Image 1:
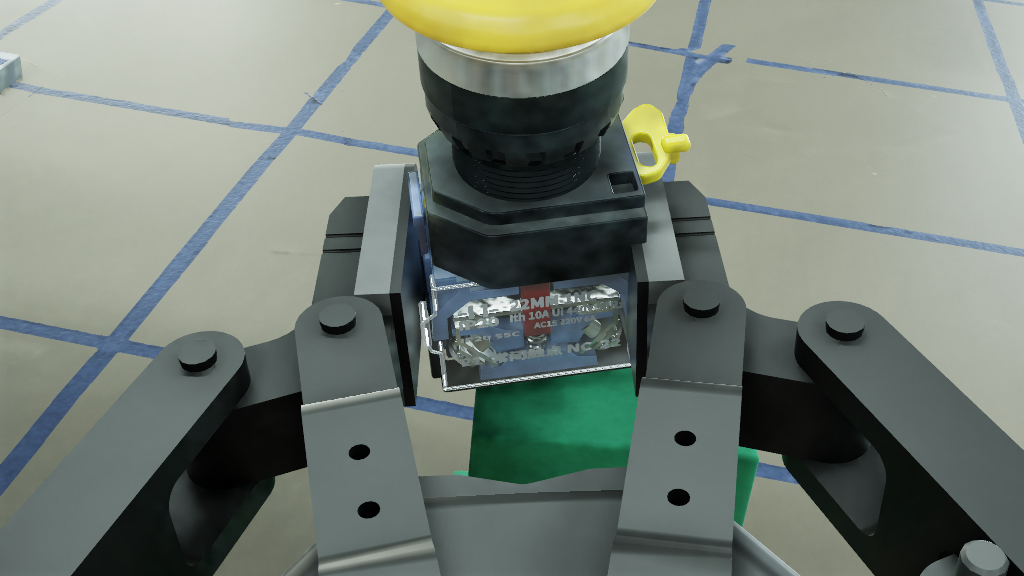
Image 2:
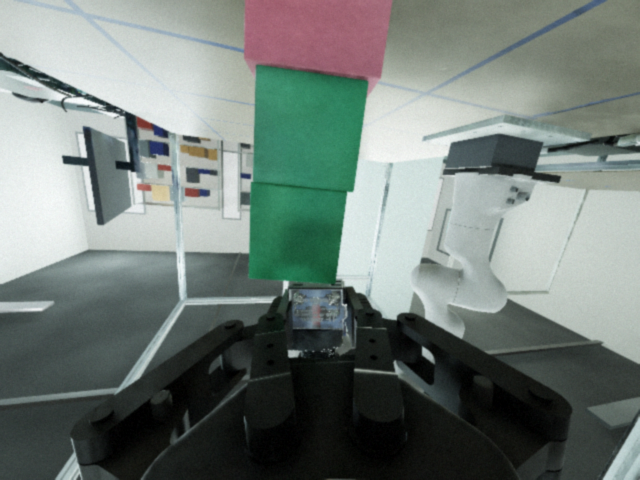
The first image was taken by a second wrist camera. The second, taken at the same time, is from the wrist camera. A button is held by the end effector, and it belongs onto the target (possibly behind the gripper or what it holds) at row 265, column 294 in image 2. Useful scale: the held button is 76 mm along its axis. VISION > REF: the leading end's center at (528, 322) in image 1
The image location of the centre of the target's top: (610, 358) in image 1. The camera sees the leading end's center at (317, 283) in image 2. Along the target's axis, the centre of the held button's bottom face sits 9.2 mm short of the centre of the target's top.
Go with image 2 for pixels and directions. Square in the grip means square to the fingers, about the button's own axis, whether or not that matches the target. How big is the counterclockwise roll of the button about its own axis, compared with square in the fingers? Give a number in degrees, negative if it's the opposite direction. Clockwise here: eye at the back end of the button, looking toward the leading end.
7.1
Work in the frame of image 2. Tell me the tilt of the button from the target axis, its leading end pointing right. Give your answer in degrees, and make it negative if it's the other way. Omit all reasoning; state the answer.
-6.6
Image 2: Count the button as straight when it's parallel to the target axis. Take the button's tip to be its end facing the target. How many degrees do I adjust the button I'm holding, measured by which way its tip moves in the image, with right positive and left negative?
6.6°
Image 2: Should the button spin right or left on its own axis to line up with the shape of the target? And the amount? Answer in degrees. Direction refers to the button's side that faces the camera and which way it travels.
right, 10.3°
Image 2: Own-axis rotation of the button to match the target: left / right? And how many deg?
right, 10.3°
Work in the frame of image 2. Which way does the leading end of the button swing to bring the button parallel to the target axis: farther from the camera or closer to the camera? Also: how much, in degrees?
closer, 14.0°
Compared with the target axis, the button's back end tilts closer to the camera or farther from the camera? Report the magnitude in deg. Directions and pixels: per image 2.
closer, 14.0°
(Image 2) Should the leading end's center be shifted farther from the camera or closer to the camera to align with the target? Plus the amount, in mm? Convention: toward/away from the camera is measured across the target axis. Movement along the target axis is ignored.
farther, 3.9 mm
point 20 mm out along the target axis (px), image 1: (625, 263)
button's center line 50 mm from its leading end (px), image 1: (519, 87)
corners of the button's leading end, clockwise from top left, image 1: (419, 280), (613, 255), (645, 368), (434, 396)
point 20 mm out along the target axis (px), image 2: (292, 293)
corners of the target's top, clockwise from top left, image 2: (264, 251), (327, 255), (336, 284), (247, 279)
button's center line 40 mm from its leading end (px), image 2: (319, 345)
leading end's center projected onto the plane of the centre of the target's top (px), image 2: (319, 269)
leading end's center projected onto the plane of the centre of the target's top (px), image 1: (523, 366)
